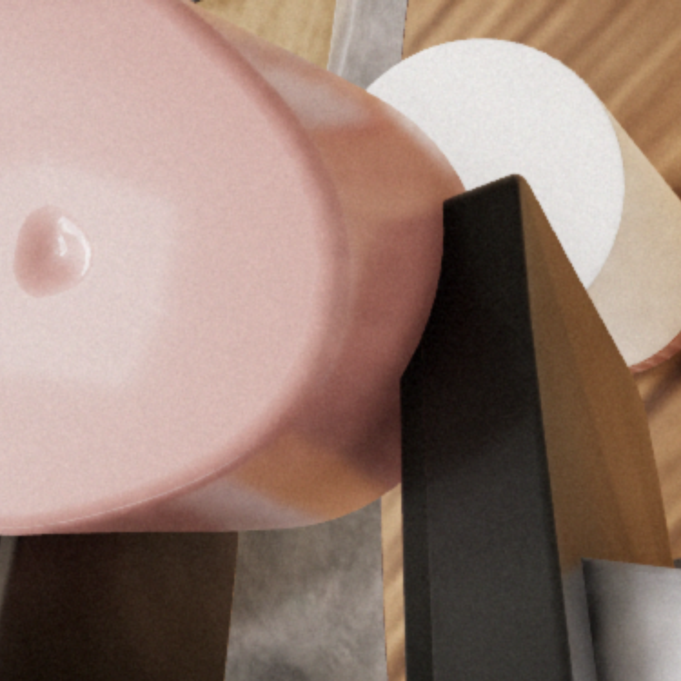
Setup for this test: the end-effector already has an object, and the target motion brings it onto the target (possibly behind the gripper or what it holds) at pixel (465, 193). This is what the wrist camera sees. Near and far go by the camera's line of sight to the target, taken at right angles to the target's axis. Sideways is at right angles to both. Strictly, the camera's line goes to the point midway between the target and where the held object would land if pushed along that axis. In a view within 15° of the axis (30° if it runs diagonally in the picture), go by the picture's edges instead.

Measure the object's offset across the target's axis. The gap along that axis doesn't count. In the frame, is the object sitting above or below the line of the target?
Below
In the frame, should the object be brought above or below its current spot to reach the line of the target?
Above
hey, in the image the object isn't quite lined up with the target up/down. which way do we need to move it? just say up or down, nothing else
up
